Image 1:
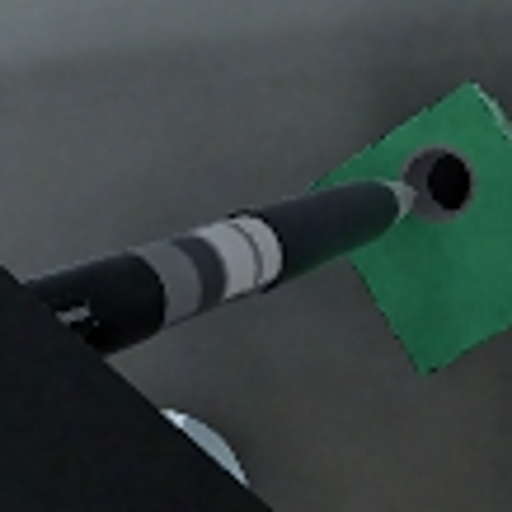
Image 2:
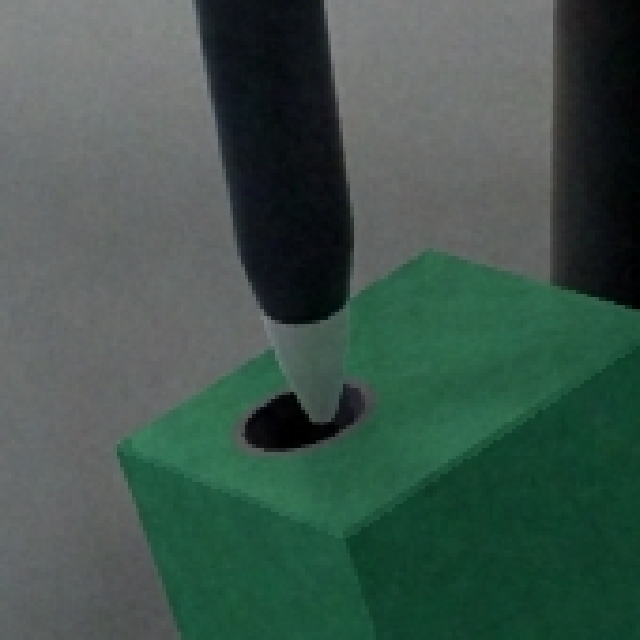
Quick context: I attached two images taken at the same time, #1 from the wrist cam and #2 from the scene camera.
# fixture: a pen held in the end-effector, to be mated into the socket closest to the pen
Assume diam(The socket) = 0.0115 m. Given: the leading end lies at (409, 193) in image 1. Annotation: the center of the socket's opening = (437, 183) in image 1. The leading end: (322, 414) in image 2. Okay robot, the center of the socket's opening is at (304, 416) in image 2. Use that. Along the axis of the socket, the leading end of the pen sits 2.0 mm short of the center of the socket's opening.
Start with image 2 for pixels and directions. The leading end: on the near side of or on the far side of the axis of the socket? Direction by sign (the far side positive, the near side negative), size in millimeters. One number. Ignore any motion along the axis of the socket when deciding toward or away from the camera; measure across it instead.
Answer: -5

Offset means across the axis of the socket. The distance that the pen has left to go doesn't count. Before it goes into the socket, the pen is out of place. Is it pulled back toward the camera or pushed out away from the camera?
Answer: Pulled back

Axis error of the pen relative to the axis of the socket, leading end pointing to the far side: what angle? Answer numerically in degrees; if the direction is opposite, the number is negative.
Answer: 14.4

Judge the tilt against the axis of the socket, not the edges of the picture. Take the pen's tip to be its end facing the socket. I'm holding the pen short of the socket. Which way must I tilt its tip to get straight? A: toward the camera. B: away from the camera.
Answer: A
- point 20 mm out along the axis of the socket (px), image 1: (420, 184)
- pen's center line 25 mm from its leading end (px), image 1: (344, 217)
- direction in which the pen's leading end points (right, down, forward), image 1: [0.59, -0.18, 0.79]
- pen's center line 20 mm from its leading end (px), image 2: (295, 241)
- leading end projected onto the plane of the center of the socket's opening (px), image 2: (328, 433)
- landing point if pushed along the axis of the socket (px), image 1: (411, 193)

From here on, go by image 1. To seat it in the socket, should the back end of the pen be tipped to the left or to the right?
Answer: right

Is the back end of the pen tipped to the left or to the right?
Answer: left
